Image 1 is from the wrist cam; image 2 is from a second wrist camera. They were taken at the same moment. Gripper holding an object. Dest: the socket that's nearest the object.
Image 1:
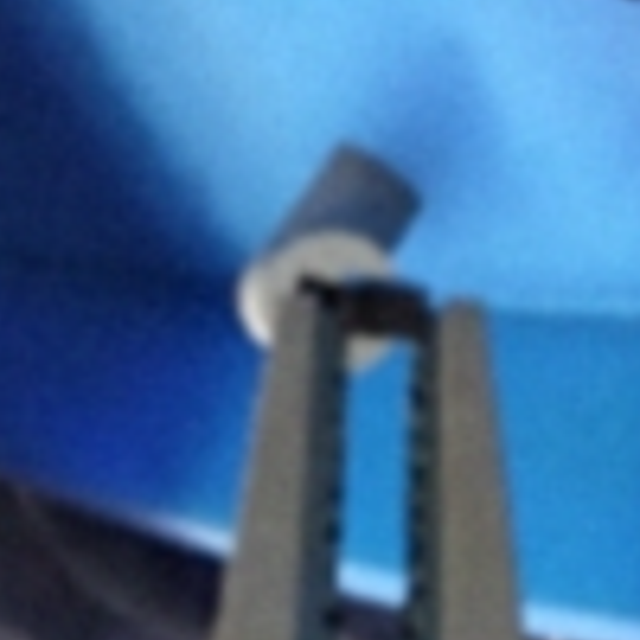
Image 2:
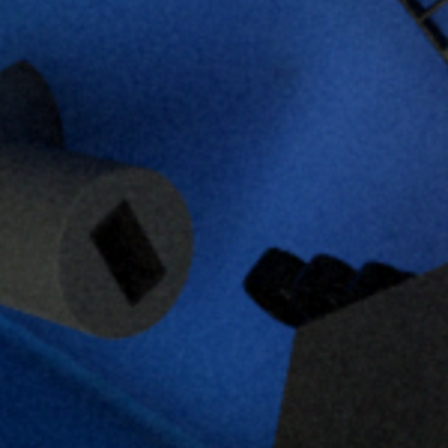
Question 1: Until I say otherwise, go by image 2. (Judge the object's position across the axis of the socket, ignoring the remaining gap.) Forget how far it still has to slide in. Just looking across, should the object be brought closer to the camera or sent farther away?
closer
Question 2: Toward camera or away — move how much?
4.4 mm toward the camera.
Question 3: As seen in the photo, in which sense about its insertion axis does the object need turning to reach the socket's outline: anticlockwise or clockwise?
clockwise
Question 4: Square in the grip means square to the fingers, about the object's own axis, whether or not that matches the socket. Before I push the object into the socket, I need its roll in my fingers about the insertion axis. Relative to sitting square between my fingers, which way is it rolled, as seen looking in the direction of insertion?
Clockwise
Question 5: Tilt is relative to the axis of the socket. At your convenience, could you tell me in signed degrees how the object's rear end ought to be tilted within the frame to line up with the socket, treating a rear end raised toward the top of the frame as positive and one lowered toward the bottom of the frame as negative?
-4°
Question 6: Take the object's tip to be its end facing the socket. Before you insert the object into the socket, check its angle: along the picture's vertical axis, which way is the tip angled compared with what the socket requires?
Down
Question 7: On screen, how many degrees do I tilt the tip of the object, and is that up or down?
4°, up
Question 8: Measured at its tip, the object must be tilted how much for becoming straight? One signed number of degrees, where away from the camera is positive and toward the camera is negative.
-9°
